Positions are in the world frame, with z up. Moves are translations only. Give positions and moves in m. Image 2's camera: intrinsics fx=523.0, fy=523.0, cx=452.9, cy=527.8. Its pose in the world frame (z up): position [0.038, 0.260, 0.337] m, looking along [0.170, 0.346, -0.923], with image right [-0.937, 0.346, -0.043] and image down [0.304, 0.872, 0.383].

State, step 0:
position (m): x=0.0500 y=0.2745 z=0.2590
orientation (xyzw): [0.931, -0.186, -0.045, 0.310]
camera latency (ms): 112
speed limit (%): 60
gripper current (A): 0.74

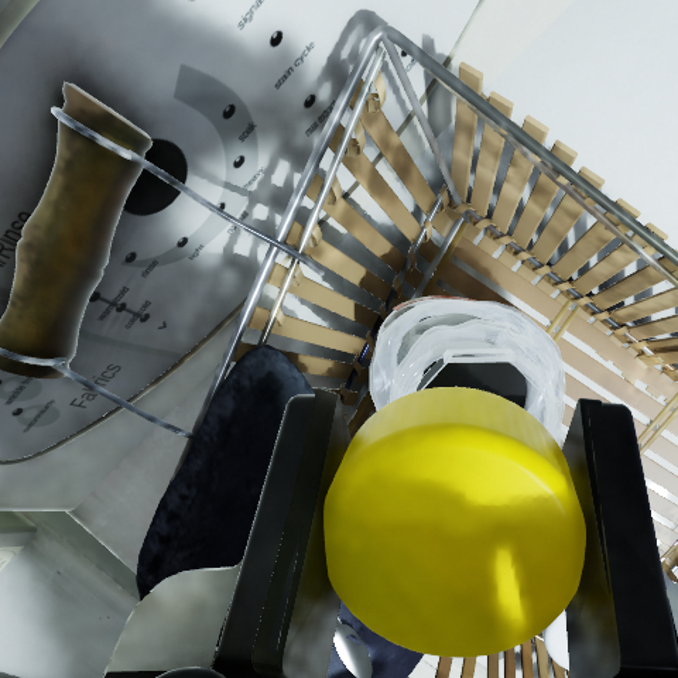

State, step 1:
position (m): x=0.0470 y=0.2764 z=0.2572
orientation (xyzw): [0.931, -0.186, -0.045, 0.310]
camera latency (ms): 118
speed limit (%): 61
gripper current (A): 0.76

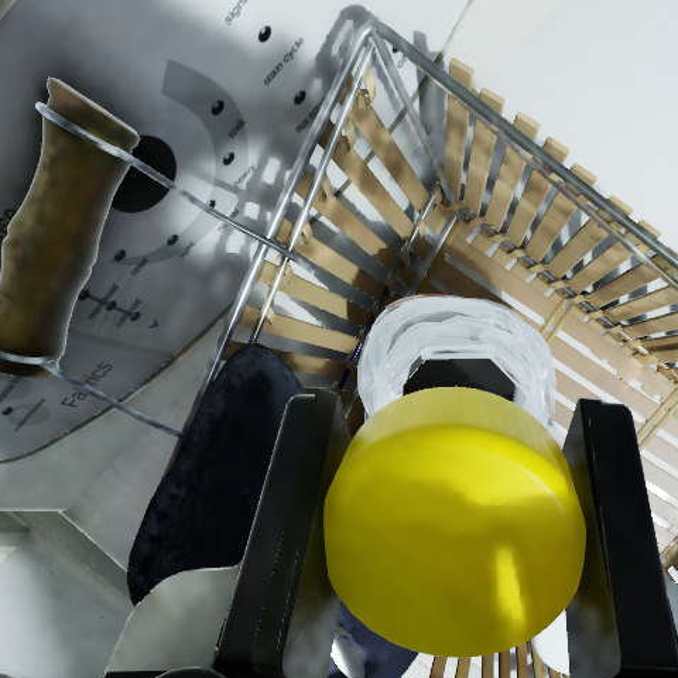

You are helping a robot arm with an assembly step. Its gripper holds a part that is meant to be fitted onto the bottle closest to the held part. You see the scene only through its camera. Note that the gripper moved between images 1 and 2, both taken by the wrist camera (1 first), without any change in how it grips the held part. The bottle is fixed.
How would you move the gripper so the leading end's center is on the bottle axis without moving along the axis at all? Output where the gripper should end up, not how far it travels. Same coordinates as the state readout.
x=0.0445 y=0.2699 z=0.2572
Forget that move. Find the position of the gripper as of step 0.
x=0.0500 y=0.2745 z=0.2590
